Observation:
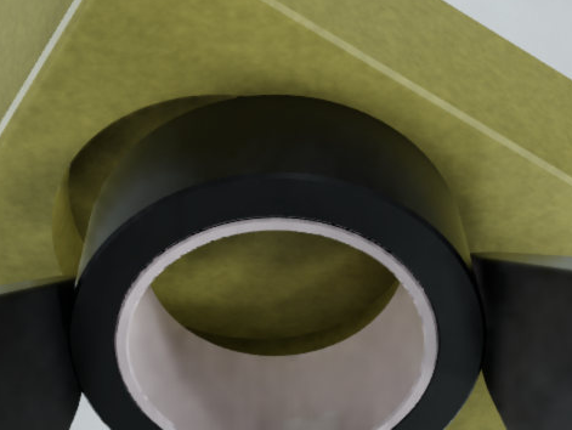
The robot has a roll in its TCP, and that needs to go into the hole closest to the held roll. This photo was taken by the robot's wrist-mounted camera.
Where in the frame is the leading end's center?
(274, 254)

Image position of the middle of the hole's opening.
(233, 251)

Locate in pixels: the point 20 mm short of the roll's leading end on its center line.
(275, 350)

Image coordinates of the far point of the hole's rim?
(214, 380)

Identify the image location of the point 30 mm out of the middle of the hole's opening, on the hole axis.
(205, 405)

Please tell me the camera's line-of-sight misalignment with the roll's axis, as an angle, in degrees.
37°

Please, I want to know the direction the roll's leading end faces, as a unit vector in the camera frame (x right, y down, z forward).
[0.03, -0.48, 0.88]

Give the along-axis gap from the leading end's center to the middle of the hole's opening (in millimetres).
4 mm

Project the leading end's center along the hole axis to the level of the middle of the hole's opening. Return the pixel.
(276, 237)

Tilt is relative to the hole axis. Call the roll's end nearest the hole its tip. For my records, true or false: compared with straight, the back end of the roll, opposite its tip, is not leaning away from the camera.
True

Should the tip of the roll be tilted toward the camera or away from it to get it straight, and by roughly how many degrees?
Toward the camera, 4°

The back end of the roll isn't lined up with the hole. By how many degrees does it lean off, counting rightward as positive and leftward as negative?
+5°

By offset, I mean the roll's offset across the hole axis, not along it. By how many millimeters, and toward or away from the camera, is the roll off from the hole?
4 mm toward the camera.

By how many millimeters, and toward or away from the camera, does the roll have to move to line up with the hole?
4 mm away from the camera.

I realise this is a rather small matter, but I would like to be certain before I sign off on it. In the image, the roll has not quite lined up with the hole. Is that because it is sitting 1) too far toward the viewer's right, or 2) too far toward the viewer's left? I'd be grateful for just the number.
1
